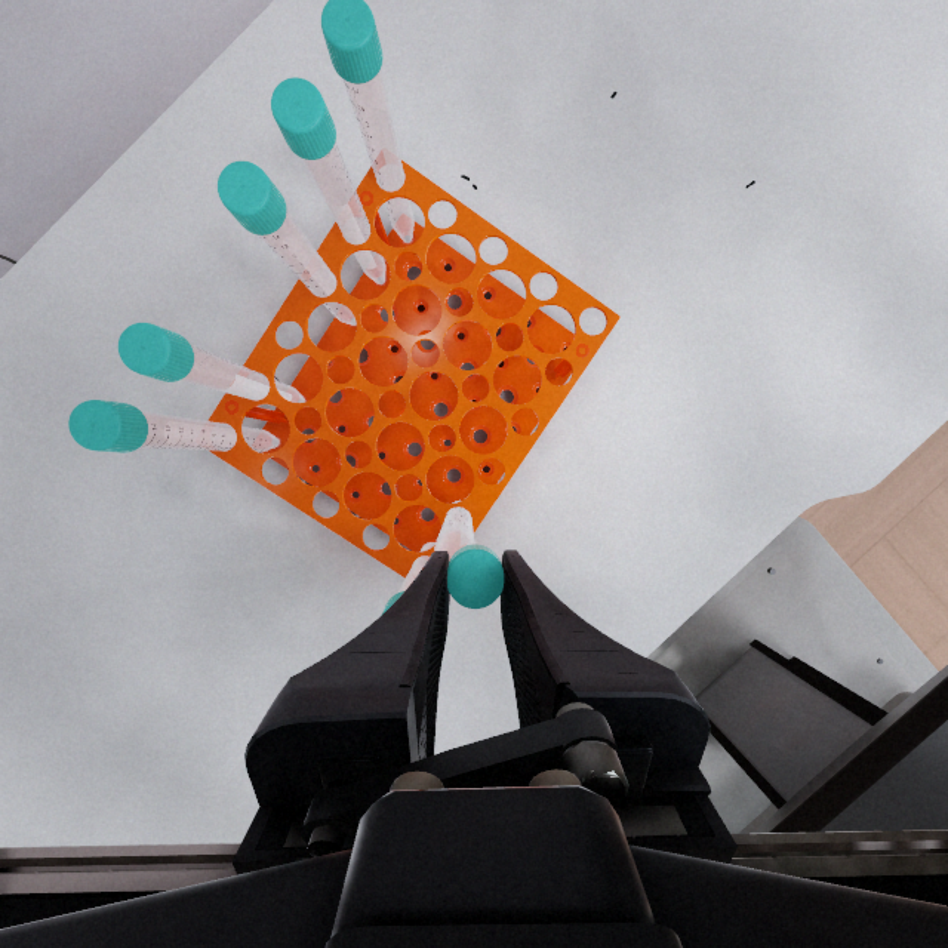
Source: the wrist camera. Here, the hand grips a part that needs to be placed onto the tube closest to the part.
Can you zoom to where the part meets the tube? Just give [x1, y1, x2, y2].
[410, 490, 560, 640]
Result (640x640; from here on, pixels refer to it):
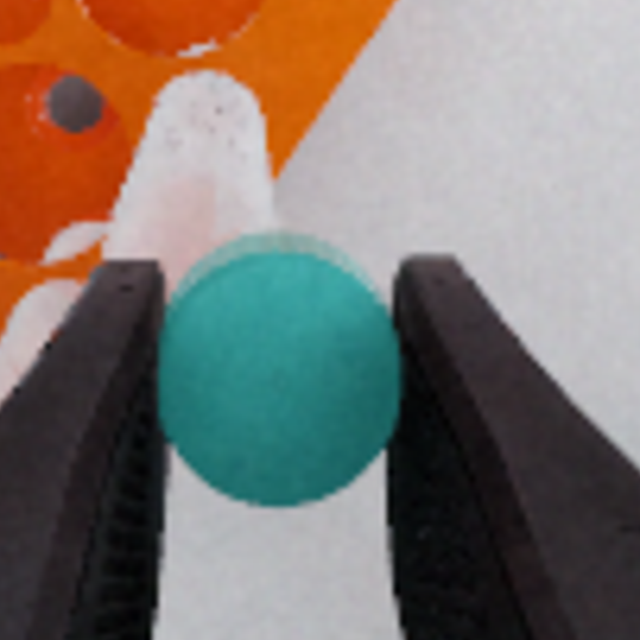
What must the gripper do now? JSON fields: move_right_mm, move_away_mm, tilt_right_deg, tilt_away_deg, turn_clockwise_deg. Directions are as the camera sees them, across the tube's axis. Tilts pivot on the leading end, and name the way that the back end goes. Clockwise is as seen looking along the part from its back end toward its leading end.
{"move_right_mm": -8.4, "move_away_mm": -5.0, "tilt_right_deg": 1, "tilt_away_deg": 9, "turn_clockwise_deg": 0}
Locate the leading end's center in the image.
(276, 352)
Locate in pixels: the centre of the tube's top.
(189, 257)
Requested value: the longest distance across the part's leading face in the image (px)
248 px
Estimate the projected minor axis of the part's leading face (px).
239 px
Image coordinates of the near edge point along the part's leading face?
(281, 229)
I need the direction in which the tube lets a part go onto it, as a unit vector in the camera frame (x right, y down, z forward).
[-0.02, -0.05, 1.00]
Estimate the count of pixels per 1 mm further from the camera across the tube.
10.3
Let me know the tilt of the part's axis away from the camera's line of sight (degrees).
12 degrees
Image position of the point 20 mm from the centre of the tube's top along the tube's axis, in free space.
(178, 331)
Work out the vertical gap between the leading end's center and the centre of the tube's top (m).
0.0107 m
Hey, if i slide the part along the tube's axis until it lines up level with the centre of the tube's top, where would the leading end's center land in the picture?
(274, 311)
